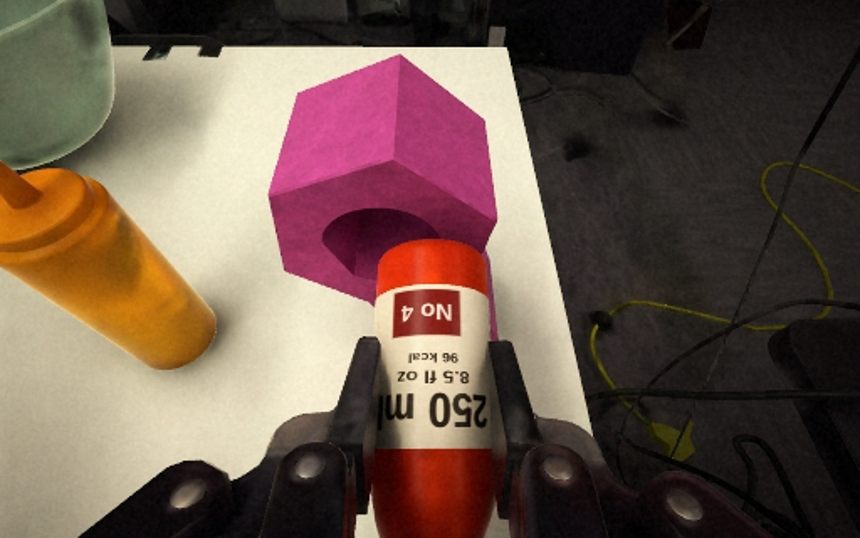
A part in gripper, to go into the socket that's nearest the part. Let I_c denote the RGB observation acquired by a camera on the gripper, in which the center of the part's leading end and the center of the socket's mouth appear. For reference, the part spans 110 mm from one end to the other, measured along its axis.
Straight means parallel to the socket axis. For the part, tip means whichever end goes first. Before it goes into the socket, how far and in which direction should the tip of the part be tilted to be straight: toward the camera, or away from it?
11° away from the camera

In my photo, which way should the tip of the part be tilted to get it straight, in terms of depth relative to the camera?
Away from the camera

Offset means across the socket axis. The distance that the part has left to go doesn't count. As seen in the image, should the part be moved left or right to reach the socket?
Left
